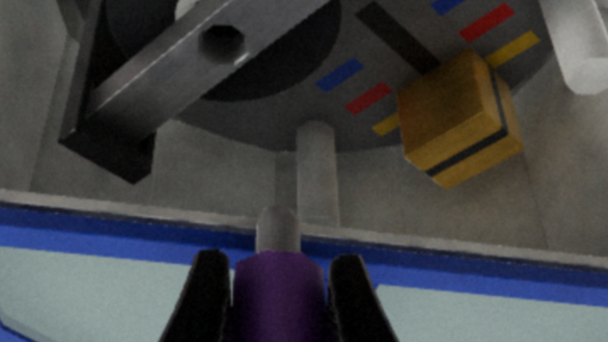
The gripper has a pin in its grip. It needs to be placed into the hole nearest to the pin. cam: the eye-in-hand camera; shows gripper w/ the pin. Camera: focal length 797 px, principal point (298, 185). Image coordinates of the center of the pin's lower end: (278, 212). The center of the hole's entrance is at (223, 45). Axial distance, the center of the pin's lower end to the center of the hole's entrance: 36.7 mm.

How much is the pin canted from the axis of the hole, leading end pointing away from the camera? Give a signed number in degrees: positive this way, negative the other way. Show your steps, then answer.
Leading end at (278, 212)
20 mm back along its center line: (277, 302)
If it were straight, that would be at (278, 301)
The difference has a component of 1.0 px away from the camera
At about 2.87 px/mm, that's 1.0 / 2.87 = 0.3 mm
Its rear end leans asin(0.3 / 20) = 1° that way, so its leading end points towards the camera
Answer: -1
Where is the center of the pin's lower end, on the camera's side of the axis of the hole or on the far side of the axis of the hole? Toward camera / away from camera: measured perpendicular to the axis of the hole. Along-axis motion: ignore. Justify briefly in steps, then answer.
Leading end at (278, 212), hole at (223, 45)
Gap along the axis ≈ 36.7 mm
Pushed straight in, it lands at (277, 81)
Its miss has a component of 33.8 px away from the camera
Scale that way ≈ 3.41 px/mm
Offset = 33.8 / 3.41 = 9.9 mm
Answer: far side
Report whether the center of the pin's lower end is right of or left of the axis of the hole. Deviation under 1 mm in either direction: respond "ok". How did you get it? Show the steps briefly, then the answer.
Leading end at (278, 212), hole at (223, 45)
Gap along the axis ≈ 36.7 mm
Pushed straight in, it lands at (277, 81)
Its miss has a component of 55.3 px right
Scale that way ≈ 4.58 px/mm
Offset = 55.3 / 4.58 = 12.1 mm
Answer: right
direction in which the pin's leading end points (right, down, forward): [-0.01, -0.79, 0.61]
